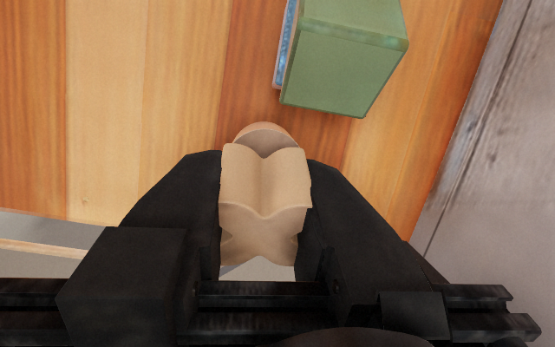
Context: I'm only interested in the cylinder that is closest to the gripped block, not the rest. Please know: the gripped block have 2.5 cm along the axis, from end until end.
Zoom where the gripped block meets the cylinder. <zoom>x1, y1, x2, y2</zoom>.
<zoom>170, 50, 370, 250</zoom>
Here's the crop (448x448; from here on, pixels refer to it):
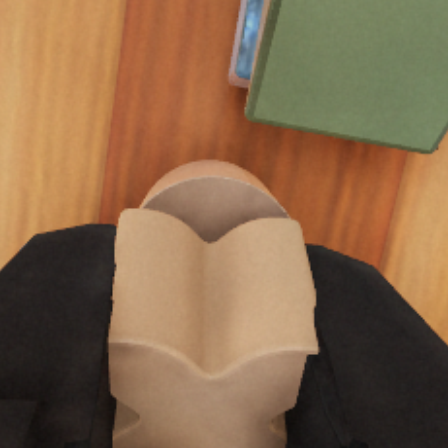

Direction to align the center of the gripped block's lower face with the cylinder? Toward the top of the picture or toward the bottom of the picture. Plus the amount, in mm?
Up, 0.5 mm

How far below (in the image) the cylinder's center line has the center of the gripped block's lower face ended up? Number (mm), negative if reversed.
0.5

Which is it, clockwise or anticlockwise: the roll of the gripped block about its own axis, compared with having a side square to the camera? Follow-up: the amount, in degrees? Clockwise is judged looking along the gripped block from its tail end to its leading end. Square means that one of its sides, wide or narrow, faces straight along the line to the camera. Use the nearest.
Clockwise, 4.2 deg

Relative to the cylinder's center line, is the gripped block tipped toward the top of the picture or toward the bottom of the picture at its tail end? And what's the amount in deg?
Down, 22.5 deg

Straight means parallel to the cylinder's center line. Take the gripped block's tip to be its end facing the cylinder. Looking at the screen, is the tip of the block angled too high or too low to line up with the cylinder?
Too high

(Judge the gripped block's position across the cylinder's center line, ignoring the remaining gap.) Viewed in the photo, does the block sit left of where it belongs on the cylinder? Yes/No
Yes

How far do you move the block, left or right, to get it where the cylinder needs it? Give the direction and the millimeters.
1.1 mm right

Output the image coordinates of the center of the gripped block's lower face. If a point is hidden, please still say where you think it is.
(205, 284)

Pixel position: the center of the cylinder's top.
(212, 270)

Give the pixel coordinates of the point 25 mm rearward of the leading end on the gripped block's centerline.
(205, 422)

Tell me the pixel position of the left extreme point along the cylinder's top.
(117, 272)

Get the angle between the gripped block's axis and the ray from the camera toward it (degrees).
38.4 deg

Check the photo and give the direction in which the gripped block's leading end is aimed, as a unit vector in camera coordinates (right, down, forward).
[-0.05, -0.61, 0.79]

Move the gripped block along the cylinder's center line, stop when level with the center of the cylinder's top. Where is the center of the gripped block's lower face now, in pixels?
(205, 274)

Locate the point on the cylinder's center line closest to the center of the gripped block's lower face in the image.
(213, 280)
